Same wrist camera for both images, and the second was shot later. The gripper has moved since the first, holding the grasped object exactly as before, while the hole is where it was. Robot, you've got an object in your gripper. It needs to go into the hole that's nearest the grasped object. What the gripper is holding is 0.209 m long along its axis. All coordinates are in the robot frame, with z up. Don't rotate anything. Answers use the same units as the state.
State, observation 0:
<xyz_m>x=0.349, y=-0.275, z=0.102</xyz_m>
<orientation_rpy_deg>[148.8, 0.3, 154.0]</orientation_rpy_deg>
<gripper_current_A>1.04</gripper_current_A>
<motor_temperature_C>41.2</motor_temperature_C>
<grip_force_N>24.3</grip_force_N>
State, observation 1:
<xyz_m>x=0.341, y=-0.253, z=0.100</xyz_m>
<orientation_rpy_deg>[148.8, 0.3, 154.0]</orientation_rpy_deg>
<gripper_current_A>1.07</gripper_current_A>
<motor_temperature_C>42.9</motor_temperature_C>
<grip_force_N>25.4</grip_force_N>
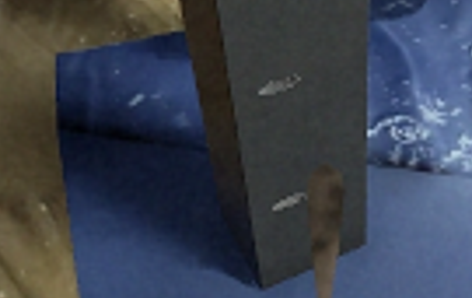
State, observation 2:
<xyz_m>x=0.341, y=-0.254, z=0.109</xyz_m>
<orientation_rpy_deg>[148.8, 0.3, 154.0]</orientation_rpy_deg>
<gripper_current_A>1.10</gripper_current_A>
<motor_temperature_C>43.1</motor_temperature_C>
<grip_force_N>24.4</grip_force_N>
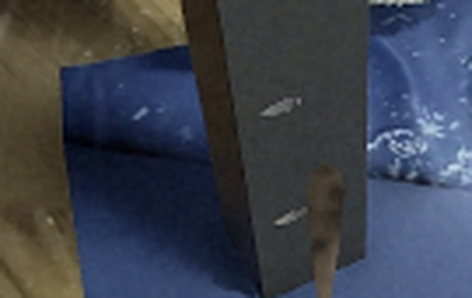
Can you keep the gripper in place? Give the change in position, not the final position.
x=0.000, y=0.000, z=0.000
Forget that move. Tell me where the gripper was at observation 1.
x=0.341, y=-0.253, z=0.100
